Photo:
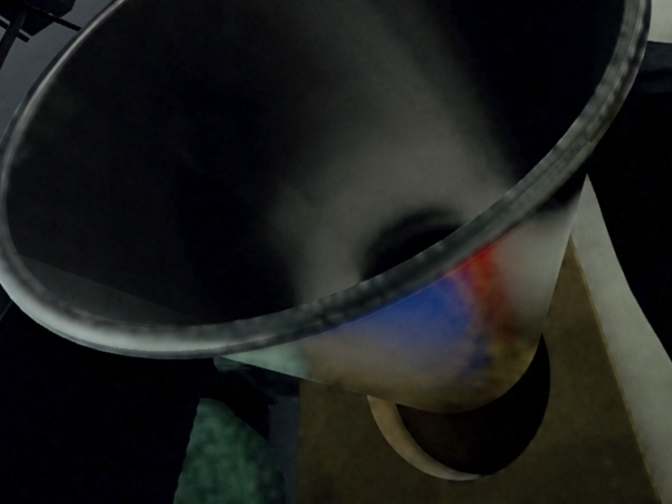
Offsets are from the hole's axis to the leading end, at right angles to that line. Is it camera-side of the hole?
Yes.
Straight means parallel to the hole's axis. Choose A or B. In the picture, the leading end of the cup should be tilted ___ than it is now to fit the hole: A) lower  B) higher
B
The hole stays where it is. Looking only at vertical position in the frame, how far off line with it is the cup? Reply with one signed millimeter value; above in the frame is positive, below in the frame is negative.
+11 mm
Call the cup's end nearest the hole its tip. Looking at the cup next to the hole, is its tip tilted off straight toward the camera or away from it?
Its tip is tilted off away from the camera.
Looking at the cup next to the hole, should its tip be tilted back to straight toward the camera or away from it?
Its tip should be tilted back toward the camera.
